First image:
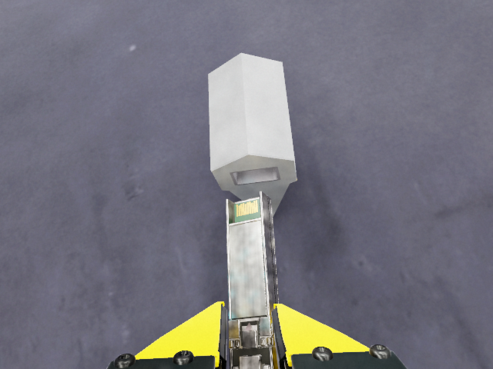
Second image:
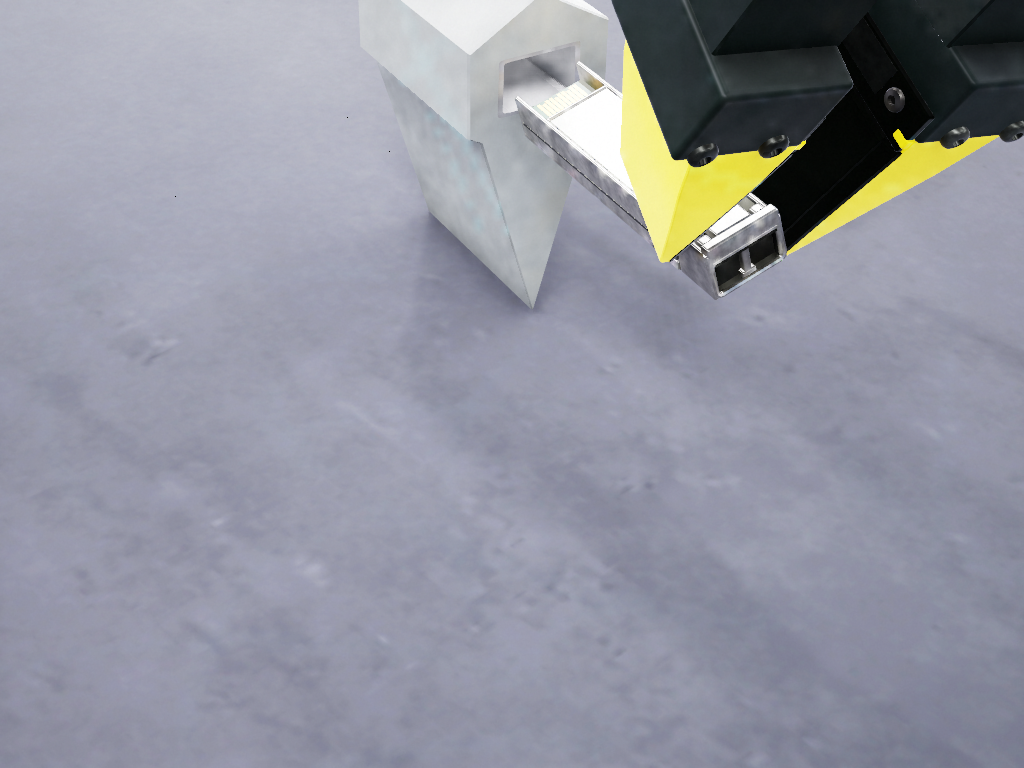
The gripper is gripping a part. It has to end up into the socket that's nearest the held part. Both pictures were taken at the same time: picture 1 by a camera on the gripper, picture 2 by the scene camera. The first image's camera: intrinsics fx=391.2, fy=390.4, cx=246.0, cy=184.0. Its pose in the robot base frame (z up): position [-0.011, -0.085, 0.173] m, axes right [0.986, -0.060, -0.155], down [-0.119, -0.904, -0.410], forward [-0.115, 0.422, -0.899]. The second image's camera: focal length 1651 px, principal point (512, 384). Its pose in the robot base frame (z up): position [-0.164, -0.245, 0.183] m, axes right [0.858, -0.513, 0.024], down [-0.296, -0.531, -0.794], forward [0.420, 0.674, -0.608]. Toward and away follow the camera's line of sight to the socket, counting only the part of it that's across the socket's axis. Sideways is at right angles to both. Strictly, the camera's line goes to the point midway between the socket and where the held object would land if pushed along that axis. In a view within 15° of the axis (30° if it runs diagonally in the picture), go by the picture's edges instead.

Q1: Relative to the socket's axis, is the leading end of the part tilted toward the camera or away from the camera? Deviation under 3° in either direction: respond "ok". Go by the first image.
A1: ok

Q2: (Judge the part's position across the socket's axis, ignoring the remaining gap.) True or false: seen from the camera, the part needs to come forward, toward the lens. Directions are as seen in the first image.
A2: False

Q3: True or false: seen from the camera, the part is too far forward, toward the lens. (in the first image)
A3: True

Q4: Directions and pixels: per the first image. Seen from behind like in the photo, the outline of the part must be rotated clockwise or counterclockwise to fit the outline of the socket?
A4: clockwise

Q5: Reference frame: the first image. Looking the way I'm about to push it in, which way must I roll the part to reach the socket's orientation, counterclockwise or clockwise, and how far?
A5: Clockwise, 17°.

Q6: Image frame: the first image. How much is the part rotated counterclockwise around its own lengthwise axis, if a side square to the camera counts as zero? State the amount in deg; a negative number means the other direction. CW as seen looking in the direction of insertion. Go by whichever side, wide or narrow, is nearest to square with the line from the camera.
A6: 25

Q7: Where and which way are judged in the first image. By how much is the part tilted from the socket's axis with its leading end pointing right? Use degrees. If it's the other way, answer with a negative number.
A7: 1

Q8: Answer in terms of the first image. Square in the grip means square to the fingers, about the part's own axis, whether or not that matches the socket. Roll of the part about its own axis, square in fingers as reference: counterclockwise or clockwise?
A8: counterclockwise

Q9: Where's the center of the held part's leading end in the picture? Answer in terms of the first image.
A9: (248, 197)

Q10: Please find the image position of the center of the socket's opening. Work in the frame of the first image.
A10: (255, 176)

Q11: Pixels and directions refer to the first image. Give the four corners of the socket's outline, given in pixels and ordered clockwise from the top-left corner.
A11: (232, 173), (275, 167), (277, 179), (237, 184)

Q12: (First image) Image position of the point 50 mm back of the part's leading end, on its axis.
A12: (256, 356)

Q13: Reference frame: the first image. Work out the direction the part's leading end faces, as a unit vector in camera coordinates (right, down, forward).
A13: [-0.04, -0.91, 0.42]

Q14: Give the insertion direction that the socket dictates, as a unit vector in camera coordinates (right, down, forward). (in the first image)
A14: [-0.06, -0.90, 0.42]

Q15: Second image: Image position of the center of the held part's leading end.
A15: (550, 96)

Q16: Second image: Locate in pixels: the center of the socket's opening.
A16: (539, 79)

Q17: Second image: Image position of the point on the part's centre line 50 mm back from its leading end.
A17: (721, 237)

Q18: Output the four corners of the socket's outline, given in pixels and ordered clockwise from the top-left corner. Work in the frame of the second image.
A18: (503, 63), (576, 44), (574, 94), (502, 114)

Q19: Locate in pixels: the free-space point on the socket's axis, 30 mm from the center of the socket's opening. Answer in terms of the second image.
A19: (636, 154)

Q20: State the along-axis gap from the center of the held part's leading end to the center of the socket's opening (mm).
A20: 8.1 mm

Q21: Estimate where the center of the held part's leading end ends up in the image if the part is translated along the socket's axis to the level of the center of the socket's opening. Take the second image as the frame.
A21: (525, 77)

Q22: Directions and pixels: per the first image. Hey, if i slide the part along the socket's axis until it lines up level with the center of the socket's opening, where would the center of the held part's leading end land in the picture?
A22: (247, 176)

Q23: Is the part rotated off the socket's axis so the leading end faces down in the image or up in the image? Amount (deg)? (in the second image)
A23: up, 1°

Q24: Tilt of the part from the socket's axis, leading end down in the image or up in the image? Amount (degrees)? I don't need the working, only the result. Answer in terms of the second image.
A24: up, 1°
